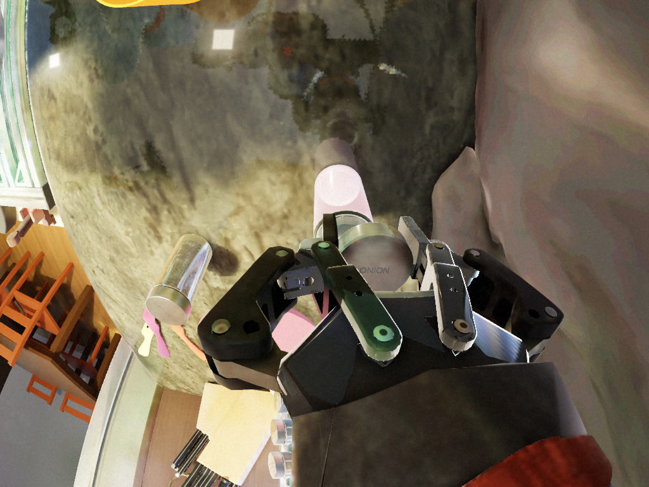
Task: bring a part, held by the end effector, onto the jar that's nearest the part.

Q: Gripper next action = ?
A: Swing the part's rear end 2 degrees to the left and 6 degrees away from the viewer, pivoting on its leading end. Move the part 13.4 mm to the left and 10.0 mm away from the viewer. Then push it straight on.
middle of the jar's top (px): x=346, y=247
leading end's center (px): x=370, y=256
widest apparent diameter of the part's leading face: 77 px
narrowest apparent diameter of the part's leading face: 62 px
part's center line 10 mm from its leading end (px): x=373, y=266
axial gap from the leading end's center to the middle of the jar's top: 23.2 mm
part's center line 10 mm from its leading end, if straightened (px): x=372, y=268
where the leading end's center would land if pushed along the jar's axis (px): x=364, y=231
